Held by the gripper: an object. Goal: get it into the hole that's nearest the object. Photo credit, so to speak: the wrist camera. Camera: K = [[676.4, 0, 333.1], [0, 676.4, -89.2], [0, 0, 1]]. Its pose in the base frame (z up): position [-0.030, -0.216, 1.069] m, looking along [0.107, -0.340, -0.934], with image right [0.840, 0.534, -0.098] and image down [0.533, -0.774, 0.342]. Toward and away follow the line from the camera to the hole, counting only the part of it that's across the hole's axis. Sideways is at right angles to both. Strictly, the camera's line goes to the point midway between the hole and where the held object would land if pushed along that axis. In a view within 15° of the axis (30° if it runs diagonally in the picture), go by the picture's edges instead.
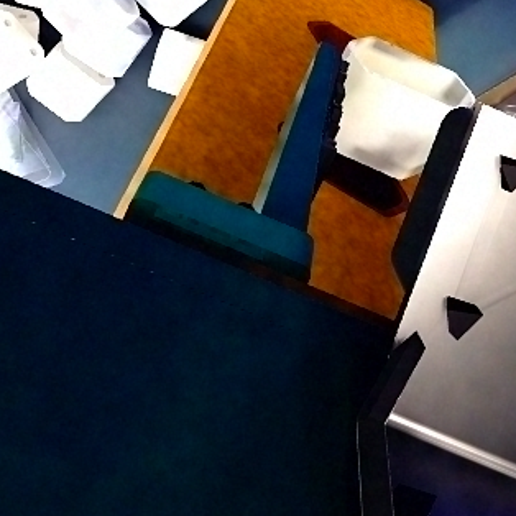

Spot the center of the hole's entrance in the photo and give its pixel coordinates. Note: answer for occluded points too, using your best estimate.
(344, 166)
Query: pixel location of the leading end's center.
(364, 144)
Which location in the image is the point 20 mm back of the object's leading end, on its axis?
(393, 99)
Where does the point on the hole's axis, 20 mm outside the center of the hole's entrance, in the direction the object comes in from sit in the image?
(384, 118)
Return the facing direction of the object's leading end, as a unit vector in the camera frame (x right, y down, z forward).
[-0.37, 0.77, 0.52]
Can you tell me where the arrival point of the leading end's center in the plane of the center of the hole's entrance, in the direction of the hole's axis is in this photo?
(345, 167)
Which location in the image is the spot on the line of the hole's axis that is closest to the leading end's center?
(363, 143)
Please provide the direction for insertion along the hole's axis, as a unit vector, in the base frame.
[0.00, -1.00, 0.00]
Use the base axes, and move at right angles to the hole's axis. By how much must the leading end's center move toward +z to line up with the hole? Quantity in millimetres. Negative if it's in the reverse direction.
0
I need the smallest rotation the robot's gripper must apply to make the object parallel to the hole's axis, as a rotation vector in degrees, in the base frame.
[-11, 0, -9]
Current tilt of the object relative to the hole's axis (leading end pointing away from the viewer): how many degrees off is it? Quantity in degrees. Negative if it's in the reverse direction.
13.3
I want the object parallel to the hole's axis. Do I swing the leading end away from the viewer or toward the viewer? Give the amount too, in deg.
13.3 degrees toward
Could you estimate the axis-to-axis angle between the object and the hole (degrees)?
14.0
